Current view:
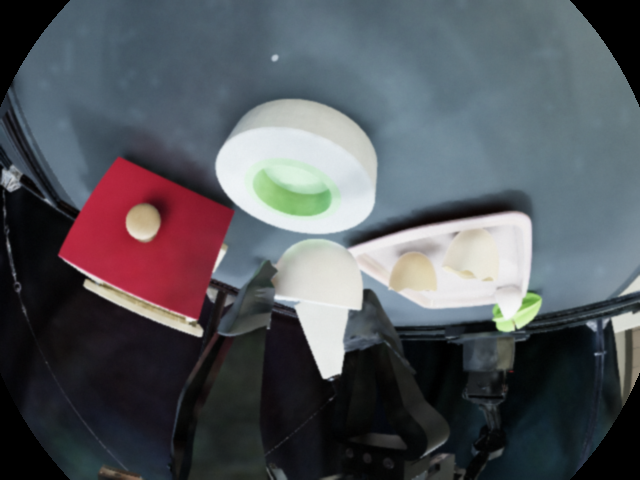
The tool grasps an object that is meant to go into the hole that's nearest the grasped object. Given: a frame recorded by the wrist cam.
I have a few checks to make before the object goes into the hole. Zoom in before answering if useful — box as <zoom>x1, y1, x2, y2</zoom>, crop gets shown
<zoom>220, 90, 500, 370</zoom>
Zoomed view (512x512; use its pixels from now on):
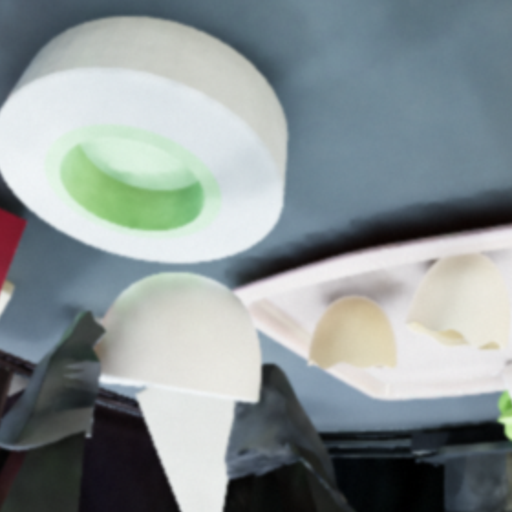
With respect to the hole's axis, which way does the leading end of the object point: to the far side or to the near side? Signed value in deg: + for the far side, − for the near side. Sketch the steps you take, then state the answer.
If it were straight, the object would be seen about 65° from end-on
It's seen about 75° from end-on
Its back end leans 75 - 65 = 10° to the far side, so its leading end points to the near side
Answer: -10
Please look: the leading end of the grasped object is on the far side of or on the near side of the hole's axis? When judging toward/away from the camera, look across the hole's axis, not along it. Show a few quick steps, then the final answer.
Leading end at (190,278), hole at (130,190)
Gap along the axis ≈ 23.7 mm
Pushed straight in, it lands at (206,198)
Its miss has a component of 11.2 px to the near side
Scale that way ≈ 2.16 px/mm
Offset = 11.2 / 2.16 = 5.2 mm
Answer: Near side
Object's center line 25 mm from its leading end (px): (172,383)
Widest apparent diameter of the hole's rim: 149 px
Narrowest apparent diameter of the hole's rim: 86 px
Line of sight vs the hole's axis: 55°
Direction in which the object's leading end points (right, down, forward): [0.17, -0.95, 0.27]
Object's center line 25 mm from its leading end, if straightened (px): (169,380)
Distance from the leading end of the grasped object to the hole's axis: 21.1 mm
